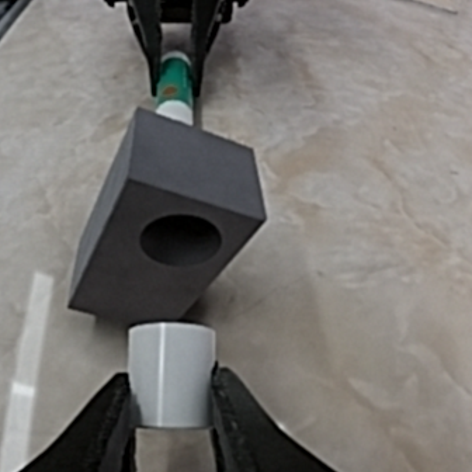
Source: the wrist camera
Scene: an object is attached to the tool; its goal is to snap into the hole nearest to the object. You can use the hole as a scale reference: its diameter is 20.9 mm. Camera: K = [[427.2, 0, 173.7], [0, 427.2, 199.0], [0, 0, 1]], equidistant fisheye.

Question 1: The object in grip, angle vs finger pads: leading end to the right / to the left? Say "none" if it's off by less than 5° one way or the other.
none
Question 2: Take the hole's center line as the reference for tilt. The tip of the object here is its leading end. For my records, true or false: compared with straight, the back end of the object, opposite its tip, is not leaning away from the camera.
False
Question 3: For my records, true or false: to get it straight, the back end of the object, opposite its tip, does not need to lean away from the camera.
True
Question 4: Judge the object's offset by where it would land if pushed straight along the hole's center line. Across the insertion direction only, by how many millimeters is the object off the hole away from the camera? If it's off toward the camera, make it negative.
+4.1 mm
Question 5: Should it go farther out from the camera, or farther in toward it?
Farther in toward the camera, 4.1 mm.
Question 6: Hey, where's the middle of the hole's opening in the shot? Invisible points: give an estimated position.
(180, 242)
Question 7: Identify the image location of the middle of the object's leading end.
(172, 333)
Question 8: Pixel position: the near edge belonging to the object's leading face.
(171, 323)
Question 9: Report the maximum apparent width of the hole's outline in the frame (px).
82
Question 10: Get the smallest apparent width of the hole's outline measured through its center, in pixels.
52
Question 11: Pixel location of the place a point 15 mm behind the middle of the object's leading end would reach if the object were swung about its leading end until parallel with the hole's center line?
(171, 394)
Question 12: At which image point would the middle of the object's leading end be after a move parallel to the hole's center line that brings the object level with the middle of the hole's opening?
(173, 252)
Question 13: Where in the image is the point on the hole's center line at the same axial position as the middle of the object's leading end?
(180, 324)
